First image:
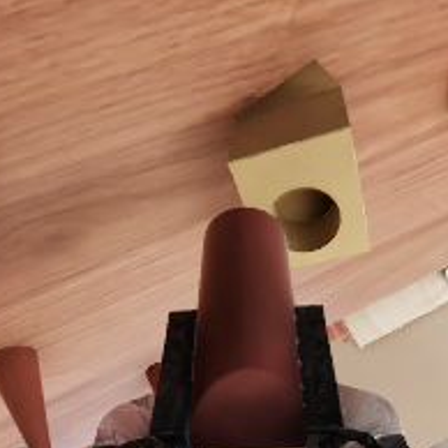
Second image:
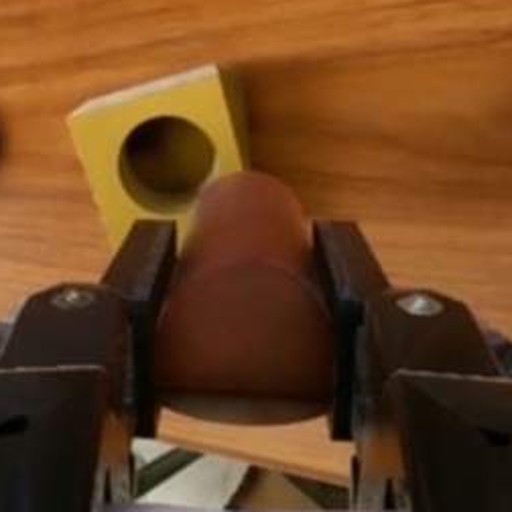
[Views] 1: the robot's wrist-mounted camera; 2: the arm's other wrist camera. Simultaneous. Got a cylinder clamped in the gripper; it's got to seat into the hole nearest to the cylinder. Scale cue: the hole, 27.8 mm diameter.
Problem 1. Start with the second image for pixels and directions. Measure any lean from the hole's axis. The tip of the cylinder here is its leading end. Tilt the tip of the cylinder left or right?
Left
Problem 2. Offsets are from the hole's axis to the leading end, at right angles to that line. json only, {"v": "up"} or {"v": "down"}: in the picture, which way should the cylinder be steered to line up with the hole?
{"v": "up"}
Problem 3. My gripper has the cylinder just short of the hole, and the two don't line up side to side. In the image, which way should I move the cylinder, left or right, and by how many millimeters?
Left, 19.7 mm
